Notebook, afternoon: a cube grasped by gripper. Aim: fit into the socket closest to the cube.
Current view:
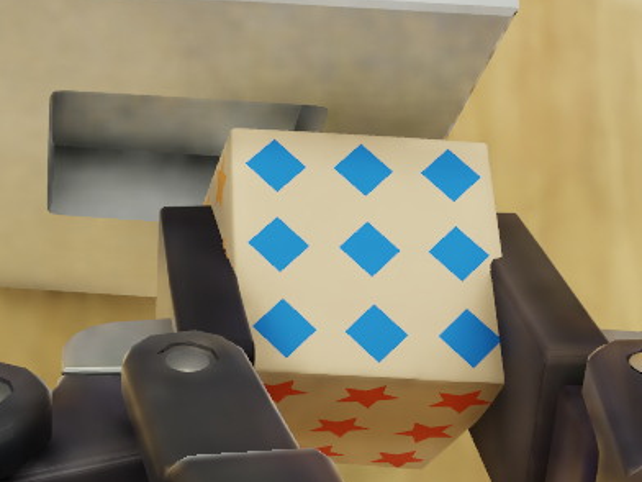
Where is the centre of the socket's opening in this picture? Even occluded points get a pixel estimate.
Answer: [176, 165]
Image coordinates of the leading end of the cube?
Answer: [327, 190]
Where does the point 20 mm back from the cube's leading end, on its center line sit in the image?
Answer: [333, 339]
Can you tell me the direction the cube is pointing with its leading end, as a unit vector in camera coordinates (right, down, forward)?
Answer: [0.07, -0.90, 0.44]
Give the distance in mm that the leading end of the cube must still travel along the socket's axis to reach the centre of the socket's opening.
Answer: 6 mm
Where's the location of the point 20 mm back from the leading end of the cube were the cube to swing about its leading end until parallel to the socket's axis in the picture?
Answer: [331, 340]
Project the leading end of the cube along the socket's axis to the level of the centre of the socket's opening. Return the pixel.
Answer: [326, 146]
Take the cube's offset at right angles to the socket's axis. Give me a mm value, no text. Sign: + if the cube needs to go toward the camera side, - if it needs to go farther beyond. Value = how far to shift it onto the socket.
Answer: -4
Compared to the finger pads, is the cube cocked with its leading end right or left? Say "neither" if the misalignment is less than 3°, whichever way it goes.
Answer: neither
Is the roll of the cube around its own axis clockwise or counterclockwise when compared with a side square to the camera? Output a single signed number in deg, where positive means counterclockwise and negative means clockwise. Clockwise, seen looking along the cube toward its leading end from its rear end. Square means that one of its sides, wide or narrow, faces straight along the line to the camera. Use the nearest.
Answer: -16
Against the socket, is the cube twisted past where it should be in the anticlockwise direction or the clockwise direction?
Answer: clockwise
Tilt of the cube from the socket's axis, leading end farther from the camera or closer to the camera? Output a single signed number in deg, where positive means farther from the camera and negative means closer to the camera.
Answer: 1
